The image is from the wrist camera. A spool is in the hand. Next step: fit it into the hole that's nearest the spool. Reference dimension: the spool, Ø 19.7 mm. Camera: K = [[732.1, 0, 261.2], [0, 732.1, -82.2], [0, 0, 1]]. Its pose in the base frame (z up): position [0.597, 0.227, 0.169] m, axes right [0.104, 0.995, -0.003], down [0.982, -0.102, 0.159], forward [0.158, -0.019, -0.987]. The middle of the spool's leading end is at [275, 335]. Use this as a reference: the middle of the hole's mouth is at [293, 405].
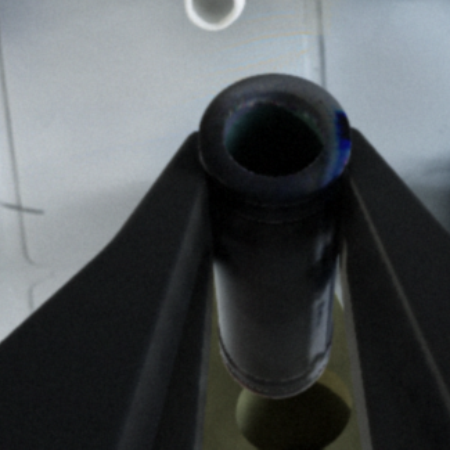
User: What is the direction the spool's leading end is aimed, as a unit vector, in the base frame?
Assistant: [0.88, -0.08, -0.46]
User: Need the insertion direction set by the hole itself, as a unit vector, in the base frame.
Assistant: [1.00, 0.01, 0.00]
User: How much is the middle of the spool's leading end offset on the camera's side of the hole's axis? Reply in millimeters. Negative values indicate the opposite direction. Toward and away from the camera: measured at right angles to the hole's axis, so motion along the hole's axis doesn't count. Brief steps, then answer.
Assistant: Leading end at [275, 335], hole at [293, 405]
Gap along the axis ≈ 13.7 mm
Pushed straight in, it lands at [283, 404]
Its miss has a component of 2.7 px farther from the camera
Scale that way ≈ 4.57 px/mm
Offset = 2.7 / 4.57 = 0.6 mm
=> -0.6
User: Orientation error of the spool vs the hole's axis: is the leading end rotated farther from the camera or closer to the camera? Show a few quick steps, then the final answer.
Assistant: If it were straight, the spool would be seen about 51° from end-on
It's seen about 24° from end-on
Its rear end leans 51 - 24 = 27° closer to the camera, so its leading end points farther from the camera
=> Farther
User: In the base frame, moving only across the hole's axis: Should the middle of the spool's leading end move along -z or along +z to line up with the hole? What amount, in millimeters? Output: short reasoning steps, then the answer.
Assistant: Move right ≈ 1.7 mm, along [-0.01, 1.00, -0.06]
Move farther from the camera ≈ -0.6 mm, along [0.00, -0.06, -1.00]
z: 1.7 × -0.06 + -0.6 × -1.0 = 0.5 mm
=> 0.5 mm +z
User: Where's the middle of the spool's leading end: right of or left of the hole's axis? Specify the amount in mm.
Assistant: 1.7 mm left
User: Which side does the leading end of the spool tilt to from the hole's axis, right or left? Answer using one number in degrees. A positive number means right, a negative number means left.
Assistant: -3
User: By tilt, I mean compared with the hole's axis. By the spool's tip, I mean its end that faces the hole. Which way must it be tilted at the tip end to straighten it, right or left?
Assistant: right
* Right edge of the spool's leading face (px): [331, 329]
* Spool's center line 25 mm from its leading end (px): [275, 260]
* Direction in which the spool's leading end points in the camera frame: [0.01, 0.80, 0.60]
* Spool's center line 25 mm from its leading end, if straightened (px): [259, 204]
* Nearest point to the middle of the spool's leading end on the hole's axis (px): [285, 336]
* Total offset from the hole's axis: 1.8 mm
